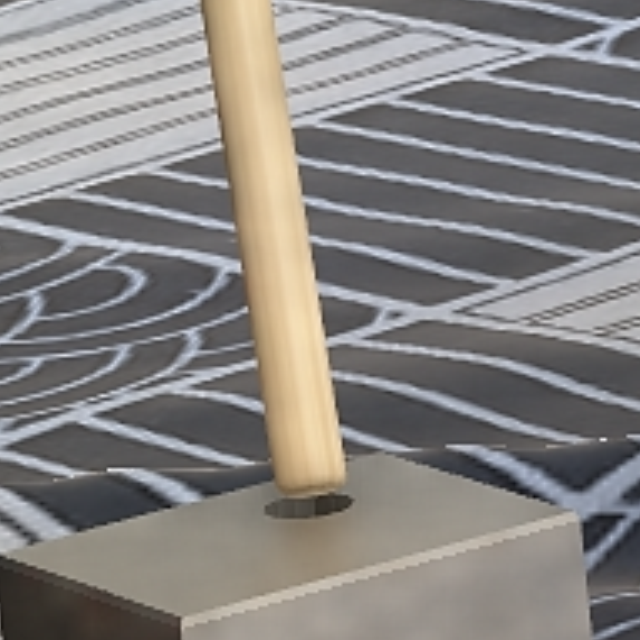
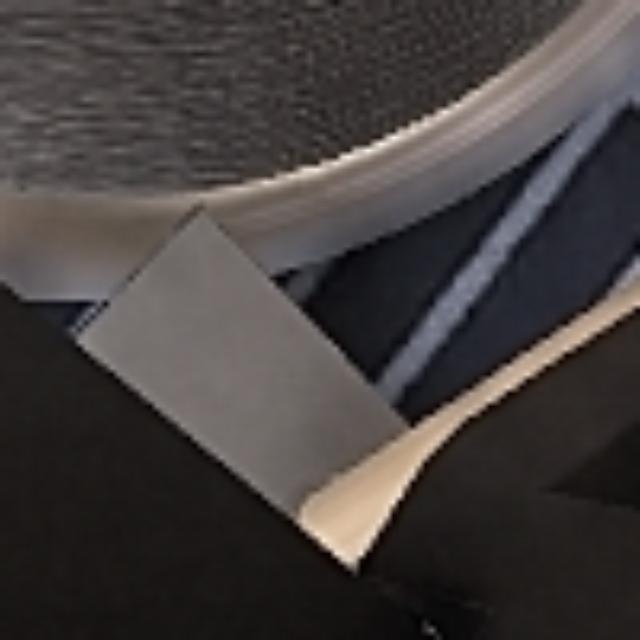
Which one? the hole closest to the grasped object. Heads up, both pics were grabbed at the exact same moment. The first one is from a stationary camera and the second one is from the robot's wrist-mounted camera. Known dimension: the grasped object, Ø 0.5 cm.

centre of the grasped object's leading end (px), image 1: [312, 491]
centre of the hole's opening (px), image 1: [308, 506]
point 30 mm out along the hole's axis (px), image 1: [262, 80]
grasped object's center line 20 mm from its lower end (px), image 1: [268, 209]
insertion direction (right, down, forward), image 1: [0.12, 0.96, 0.25]
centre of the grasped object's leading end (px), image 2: [327, 531]
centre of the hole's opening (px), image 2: [323, 527]
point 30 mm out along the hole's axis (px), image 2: [324, 486]
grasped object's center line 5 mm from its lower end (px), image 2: [360, 510]
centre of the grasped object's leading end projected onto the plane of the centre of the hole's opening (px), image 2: [327, 533]
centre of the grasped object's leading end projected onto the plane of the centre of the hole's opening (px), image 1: [314, 504]
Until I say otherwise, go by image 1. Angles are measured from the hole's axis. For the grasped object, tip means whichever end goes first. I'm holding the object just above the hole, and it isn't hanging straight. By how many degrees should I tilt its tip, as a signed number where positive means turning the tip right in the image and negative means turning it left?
-3°
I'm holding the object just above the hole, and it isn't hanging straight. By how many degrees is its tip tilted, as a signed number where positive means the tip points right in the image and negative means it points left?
3°
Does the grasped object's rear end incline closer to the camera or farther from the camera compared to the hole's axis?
farther
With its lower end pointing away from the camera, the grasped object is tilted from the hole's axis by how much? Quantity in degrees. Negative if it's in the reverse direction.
-26
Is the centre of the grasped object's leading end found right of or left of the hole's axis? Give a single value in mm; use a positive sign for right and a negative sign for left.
0
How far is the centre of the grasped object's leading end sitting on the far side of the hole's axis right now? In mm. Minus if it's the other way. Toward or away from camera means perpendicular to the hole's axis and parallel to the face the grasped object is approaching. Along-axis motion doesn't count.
0
